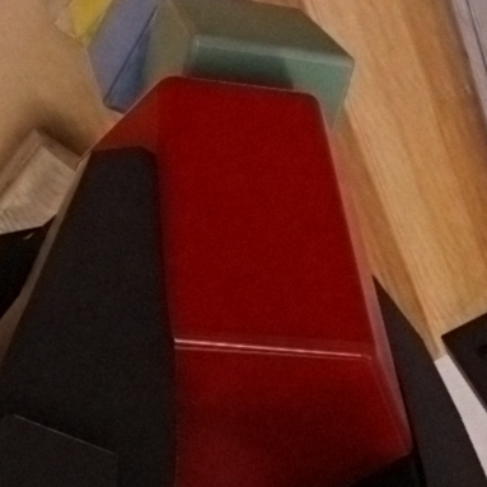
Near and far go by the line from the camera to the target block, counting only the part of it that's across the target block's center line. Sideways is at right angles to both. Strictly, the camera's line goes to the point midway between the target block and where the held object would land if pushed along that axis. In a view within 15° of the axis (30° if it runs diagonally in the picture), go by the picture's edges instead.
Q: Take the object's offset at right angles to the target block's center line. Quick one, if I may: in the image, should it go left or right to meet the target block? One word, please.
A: right

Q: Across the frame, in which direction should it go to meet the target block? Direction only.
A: right

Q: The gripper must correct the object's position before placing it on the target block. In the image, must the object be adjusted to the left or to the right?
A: To the right

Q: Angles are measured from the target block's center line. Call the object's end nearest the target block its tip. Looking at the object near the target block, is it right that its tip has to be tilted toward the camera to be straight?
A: No

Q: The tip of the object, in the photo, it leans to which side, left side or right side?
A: right

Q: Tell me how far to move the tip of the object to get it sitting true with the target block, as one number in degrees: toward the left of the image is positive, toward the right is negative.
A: 16°

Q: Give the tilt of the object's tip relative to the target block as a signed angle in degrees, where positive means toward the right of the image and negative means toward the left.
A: +16°
